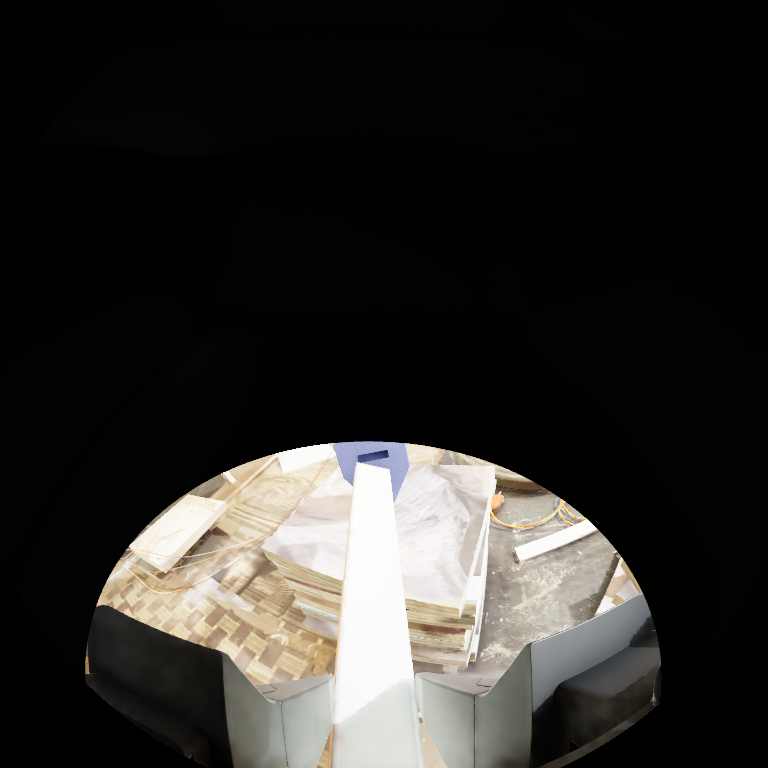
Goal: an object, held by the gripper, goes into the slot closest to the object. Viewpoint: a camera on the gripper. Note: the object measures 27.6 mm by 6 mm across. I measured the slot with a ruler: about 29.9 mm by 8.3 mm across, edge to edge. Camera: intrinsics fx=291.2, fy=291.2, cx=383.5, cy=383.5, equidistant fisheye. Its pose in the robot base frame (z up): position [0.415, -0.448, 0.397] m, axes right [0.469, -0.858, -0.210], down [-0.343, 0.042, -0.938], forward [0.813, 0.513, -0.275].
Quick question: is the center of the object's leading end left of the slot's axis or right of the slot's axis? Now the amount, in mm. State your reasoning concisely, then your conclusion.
Leading end at [372, 468], slot at [372, 456]
Gap along the axis ≈ 27.4 mm
Pushed straight in, it lands at [372, 452]
Its miss has a component of 0.0 px left
Scale that way ≈ 1.1 px/mm
Offset = 0.0 / 1.1 = 0.0 mm
So: 0.0 mm
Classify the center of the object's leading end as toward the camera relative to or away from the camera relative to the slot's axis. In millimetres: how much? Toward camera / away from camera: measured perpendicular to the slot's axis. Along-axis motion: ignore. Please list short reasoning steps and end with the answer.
Leading end at [372, 468], slot at [372, 456]
Gap along the axis ≈ 27.4 mm
Pushed straight in, it lands at [372, 452]
Its miss has a component of 3.9 px toward the camera
Scale that way ≈ 0.95 px/mm
Offset = 3.9 / 0.95 = 4.1 mm
So: 4.1 mm toward
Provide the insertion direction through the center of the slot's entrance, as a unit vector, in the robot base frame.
[0.86, 0.52, 0.00]
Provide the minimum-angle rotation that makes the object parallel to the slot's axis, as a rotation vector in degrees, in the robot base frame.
[2, -4, -1]
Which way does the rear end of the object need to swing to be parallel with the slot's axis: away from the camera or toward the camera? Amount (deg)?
4° away
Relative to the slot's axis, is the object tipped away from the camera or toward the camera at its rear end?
toward
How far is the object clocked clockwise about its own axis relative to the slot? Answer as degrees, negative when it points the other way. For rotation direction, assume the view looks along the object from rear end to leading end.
27
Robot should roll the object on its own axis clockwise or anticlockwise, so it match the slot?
anticlockwise
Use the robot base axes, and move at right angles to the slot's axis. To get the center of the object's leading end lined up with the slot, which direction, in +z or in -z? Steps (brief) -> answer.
Move right ≈ 0.0 mm, along [0.50, -0.84, -0.22]
Move away from the camera ≈ 4.1 mm, along [-0.11, 0.19, -0.98]
z: 0.0 × -0.22 + 4.1 × -0.98 = -4.0 mm
So: -z
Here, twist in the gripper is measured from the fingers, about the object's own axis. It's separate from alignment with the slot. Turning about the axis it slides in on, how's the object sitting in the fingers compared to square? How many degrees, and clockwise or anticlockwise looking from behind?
14 degrees clockwise
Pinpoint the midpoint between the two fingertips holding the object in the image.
[370, 689]
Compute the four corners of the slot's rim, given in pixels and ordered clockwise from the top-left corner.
[355, 455], [387, 449], [389, 457], [357, 463]
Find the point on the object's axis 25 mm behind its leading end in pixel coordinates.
[372, 484]
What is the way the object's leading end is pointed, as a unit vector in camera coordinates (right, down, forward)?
[-0.04, -0.20, 0.98]
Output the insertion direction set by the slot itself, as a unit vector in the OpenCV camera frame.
[-0.04, -0.27, 0.96]
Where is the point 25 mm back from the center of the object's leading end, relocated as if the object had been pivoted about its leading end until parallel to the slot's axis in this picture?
[372, 486]
